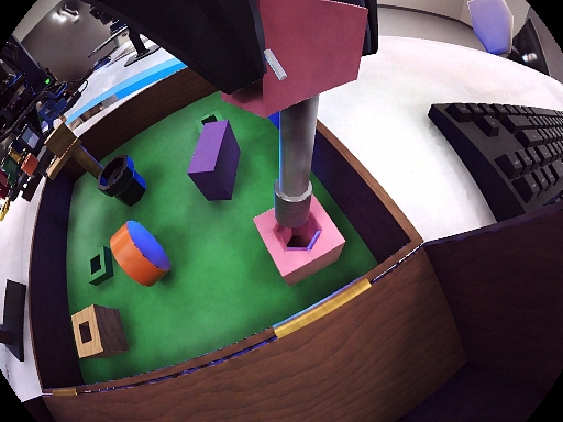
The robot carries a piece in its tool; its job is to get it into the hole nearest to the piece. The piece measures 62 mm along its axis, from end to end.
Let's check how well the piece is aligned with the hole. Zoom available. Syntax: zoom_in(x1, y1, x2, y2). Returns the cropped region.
zoom_in(200, 100, 390, 290)
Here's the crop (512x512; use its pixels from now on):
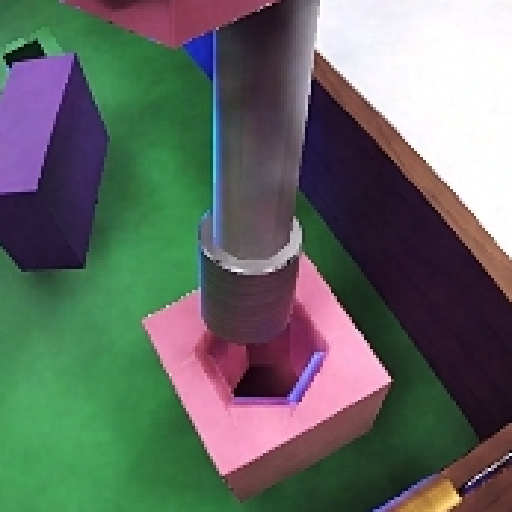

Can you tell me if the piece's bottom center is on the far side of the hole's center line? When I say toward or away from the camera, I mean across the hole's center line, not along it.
Yes

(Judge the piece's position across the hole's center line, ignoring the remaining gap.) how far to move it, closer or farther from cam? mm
closer, 2 mm

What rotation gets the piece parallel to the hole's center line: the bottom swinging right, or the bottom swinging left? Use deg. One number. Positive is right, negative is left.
+8

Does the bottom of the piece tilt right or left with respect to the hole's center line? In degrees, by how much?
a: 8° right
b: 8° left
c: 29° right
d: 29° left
b

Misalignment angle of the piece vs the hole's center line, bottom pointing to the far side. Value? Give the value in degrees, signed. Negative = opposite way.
-9
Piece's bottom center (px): x=246, y=308
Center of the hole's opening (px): x=261, y=349
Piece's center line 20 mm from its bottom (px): x=253, y=190
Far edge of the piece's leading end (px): x=239, y=273
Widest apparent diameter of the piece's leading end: 91 px
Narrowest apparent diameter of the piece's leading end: 73 px
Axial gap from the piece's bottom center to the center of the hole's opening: 9 mm
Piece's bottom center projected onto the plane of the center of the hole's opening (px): x=251, y=337
